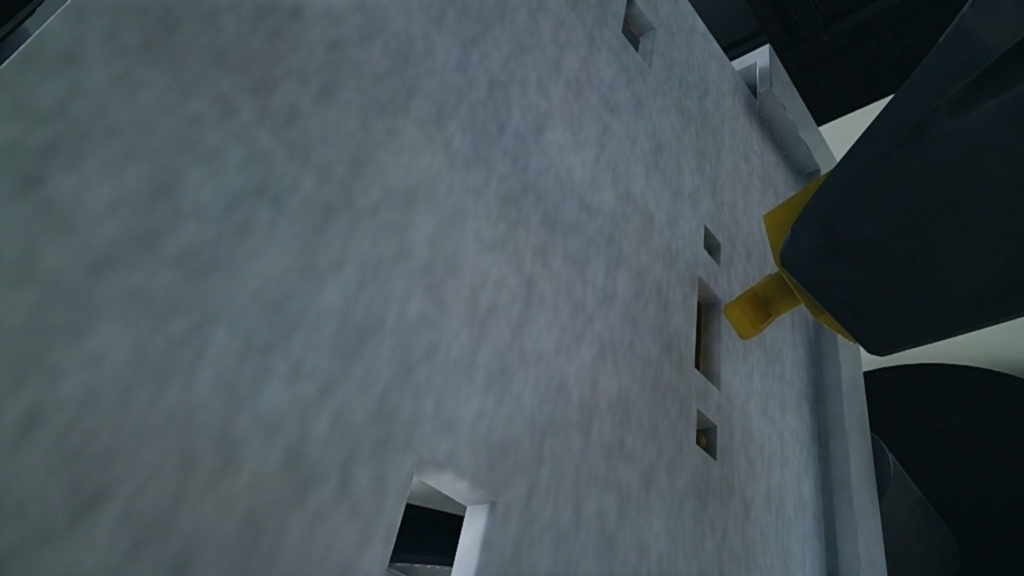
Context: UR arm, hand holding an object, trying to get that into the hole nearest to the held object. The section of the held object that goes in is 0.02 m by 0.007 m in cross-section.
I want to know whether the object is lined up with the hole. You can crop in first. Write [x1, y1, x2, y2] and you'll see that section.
[560, 170, 810, 420]
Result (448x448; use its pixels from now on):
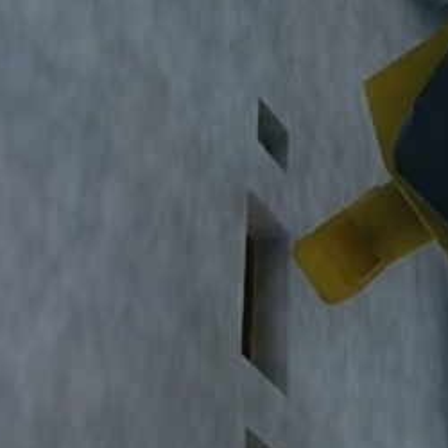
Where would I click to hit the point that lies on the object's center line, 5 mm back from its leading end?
[380, 228]
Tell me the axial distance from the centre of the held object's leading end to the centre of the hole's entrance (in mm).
13
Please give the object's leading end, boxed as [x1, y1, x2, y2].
[281, 199, 390, 312]
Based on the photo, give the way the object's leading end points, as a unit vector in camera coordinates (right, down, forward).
[-0.60, 0.49, 0.63]
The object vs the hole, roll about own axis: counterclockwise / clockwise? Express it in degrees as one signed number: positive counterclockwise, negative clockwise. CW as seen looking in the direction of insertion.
-41
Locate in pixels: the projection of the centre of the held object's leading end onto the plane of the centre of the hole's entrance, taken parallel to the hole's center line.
[227, 285]
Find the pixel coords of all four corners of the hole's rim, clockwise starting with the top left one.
[251, 192], [289, 234], [286, 391], [244, 350]
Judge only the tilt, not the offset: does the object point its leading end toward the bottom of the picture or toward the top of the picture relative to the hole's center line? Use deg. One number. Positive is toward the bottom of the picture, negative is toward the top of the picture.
+13
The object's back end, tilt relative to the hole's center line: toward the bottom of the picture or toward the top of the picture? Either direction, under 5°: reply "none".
Up
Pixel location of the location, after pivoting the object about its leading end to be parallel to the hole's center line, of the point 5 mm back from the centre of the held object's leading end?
[387, 238]
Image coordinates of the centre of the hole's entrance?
[268, 289]
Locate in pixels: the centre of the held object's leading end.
[339, 252]
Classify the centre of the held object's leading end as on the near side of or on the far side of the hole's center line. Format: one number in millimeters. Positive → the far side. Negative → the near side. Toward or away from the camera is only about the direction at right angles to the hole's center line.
-10
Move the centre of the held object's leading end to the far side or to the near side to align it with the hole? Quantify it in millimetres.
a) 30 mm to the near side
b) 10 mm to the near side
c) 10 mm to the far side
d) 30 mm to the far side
c
